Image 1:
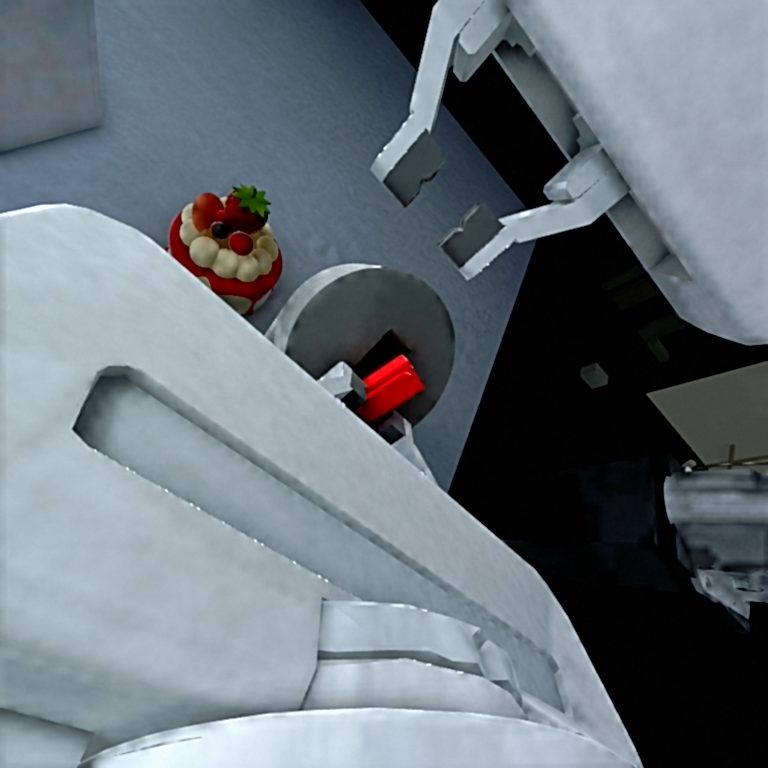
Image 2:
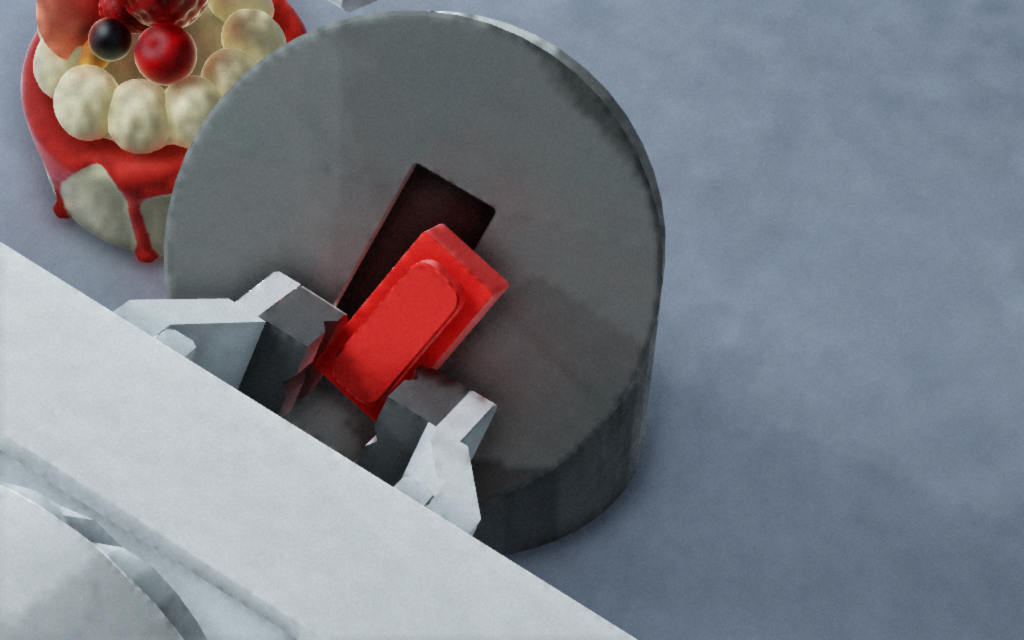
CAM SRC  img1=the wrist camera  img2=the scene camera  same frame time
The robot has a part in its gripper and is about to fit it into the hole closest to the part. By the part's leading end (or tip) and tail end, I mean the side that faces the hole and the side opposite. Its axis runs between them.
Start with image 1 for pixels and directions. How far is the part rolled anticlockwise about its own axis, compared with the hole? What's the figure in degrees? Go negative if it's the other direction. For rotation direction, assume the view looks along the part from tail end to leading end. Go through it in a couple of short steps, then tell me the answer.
Across its leading end, its midline runs from (354, 404) to (410, 367)
Matched to the hole, that would run from (358, 408) to (406, 363)
So it's rolled about 11° clockwise
Answer: -11
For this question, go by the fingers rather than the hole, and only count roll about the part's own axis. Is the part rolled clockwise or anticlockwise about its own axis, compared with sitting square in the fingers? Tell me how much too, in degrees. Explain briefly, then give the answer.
Across its leading end, its midline runs from (354, 404) to (410, 367)
Square in the fingers, that would run from (358, 409) to (406, 362)
So it's rolled about 12° clockwise
Answer: 12 degrees clockwise
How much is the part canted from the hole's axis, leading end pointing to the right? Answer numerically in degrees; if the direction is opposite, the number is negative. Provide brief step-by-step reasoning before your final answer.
Leading end at (382, 386)
10 mm back along its center line: (387, 393)
If it were straight, that would be at (391, 393)
The difference has a component of 3.7 px to the left
At about 2.06 px/mm, that's 3.7 / 2.06 = 1.8 mm
Its tail end leans asin(1.8 / 10) = 10° that way, so its leading end points to the right
Answer: 10
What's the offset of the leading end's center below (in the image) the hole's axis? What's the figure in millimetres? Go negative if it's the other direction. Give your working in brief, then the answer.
Leading end at (382, 386), hole at (378, 364)
Gap along the axis ≈ 5.8 mm
Pushed straight in, it lands at (377, 382)
Its miss has a component of 17.7 px toward the bottom of the picture
Scale that way ≈ 1.94 px/mm
Offset = 17.7 / 1.94 = 9.1 mm
Answer: 9.1
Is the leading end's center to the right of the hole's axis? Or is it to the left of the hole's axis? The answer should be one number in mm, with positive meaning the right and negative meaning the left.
-0.6
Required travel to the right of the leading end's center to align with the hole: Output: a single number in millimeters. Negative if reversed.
0.6
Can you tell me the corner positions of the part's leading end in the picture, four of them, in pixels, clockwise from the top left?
(345, 391), (401, 354), (418, 380), (363, 416)
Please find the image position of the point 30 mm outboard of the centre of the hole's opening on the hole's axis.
(407, 385)
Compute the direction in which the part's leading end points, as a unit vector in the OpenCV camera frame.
[-0.23, -0.34, 0.91]
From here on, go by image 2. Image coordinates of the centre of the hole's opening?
(410, 264)
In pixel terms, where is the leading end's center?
(419, 319)
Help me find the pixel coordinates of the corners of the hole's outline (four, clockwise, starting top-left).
(414, 161), (497, 209), (406, 367), (324, 319)
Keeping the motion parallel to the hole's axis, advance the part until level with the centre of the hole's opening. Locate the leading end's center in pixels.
(423, 315)
